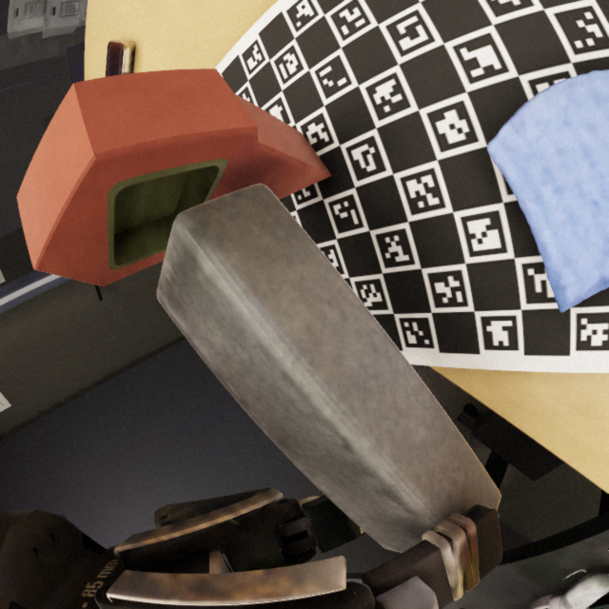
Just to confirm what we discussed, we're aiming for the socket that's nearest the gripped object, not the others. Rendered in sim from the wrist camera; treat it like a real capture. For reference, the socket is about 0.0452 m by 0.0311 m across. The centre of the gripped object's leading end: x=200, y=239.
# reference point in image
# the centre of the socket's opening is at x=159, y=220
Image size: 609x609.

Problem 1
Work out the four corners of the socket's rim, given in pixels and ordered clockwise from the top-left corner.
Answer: x=115, y=190, x=223, y=163, x=187, y=239, x=114, y=268

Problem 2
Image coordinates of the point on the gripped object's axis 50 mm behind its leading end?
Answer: x=312, y=381

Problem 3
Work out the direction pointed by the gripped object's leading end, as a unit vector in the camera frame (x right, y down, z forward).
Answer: [-0.63, -0.78, -0.02]

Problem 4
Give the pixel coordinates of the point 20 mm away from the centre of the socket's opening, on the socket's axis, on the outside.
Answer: x=186, y=274

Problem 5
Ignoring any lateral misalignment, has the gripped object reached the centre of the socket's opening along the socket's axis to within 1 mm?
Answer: No

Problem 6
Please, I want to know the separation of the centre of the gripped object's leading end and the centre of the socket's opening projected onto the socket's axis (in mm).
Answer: 14.8 mm

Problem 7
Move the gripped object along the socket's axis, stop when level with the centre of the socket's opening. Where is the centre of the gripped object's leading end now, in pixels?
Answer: x=179, y=198

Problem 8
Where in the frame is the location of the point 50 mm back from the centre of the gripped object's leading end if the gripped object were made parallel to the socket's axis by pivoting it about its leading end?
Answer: x=291, y=396

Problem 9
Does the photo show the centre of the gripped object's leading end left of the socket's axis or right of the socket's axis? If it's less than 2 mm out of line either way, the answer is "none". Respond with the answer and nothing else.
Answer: Right

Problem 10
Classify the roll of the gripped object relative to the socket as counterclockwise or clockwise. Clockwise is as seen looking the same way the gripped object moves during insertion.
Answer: Clockwise

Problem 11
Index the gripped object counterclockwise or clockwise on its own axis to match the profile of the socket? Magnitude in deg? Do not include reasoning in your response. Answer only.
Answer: Counterclockwise, 1.6 deg

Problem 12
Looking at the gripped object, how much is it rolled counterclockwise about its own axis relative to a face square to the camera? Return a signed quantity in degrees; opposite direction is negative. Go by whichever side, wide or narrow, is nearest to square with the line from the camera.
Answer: -30.8

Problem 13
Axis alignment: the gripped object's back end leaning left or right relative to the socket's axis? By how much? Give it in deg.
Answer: Right, 8.0 deg

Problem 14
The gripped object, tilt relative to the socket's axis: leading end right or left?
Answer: Left

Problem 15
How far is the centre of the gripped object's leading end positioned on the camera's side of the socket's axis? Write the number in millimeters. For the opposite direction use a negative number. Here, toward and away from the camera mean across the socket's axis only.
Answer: 6.7

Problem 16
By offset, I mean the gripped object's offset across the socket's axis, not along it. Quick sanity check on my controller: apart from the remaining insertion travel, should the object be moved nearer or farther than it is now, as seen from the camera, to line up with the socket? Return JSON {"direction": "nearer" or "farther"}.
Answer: {"direction": "farther"}

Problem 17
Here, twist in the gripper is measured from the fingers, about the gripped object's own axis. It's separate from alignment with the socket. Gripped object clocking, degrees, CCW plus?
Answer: -17.0°
